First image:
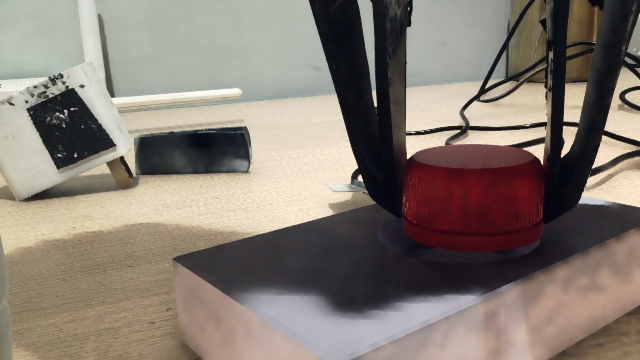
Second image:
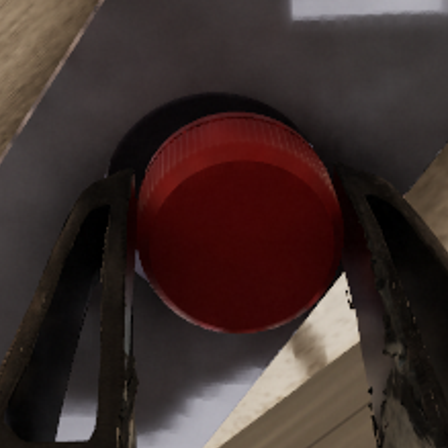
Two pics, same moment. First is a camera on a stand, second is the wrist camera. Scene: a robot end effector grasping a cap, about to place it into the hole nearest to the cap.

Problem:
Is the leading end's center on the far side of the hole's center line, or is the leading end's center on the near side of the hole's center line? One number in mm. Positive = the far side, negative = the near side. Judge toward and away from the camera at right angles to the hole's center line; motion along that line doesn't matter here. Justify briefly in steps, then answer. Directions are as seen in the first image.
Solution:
The first image: leading end at (471, 228), hole at (456, 233)
The second image: leading end at (234, 203), hole at (213, 200)
Let g be the gap along the axis, d the offset away from the first image's camera, and s the offset to the right in the first image
s ≈ 3.3 mm
In the first image it looks 1.3 mm out along the axis: 0.95 g + 0.32 d = 1.3
In the second image it looks 0.7 mm out along the axis: 0.36 g - 0.93 d - 0.01 s = 0.7
Solving: g = 1.4 mm, d = -0.2 mm
Answer: -0.2
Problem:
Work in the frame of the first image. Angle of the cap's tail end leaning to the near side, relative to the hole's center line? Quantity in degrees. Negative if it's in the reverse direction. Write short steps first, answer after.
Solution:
If it were straight, the cap would be seen about 72° from end-on
It's seen about 71° from end-on
Its tail end leans 72 - 71 = 1° to the near side, so its leading end points to the far side
Answer: 1
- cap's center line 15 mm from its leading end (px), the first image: (471, 163)
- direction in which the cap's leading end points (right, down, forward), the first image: [0.05, 0.97, 0.24]
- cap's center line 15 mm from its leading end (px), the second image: (240, 242)
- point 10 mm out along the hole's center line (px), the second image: (216, 224)
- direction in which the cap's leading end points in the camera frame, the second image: [0.00, -0.29, 0.96]
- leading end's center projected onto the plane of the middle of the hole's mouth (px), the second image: (234, 199)
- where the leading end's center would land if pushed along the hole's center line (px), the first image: (471, 234)
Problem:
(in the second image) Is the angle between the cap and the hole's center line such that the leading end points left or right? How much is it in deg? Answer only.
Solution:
0 deg
